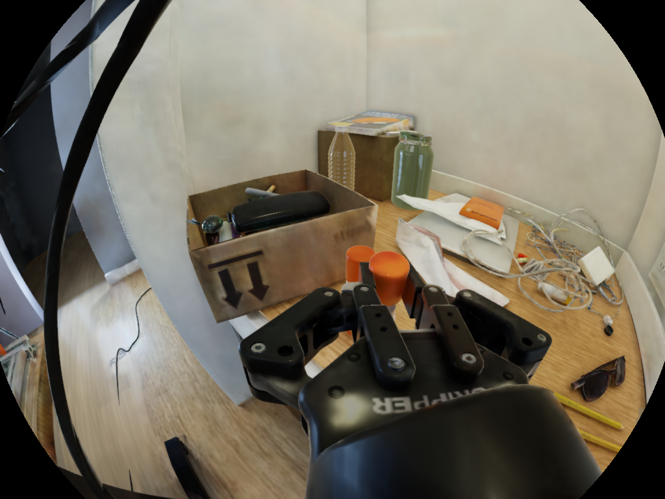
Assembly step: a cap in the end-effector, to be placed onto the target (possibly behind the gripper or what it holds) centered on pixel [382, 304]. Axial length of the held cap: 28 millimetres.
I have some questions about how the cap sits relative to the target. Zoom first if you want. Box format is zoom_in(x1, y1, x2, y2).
zoom_in(330, 240, 430, 340)
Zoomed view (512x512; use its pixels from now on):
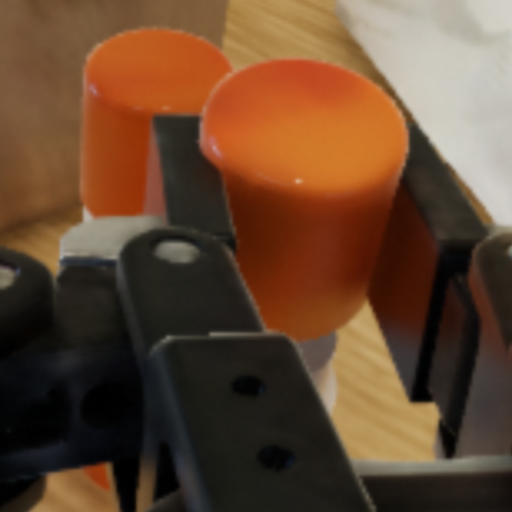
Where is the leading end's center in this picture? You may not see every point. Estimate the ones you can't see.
[277, 269]
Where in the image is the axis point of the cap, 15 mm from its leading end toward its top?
[294, 192]
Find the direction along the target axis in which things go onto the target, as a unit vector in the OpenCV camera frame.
[0.01, 0.83, 0.55]
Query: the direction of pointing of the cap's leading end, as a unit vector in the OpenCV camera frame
[0.00, 0.79, 0.62]
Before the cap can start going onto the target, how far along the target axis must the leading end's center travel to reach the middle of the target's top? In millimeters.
16.9 mm
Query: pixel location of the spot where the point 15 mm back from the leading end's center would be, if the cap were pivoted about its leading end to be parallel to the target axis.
[291, 185]
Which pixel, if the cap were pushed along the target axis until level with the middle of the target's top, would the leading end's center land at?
[262, 351]
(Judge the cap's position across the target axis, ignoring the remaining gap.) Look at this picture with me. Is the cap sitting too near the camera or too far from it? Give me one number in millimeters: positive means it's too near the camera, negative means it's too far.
+4.7 mm
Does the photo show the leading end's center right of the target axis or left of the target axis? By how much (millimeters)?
0.3 mm left
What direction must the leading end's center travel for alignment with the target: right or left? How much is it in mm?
0.3 mm right
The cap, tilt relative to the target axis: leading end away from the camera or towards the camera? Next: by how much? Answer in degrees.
4.2° away
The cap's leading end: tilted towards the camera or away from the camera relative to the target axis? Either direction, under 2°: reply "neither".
away
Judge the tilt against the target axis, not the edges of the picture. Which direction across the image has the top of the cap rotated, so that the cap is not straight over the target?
Right
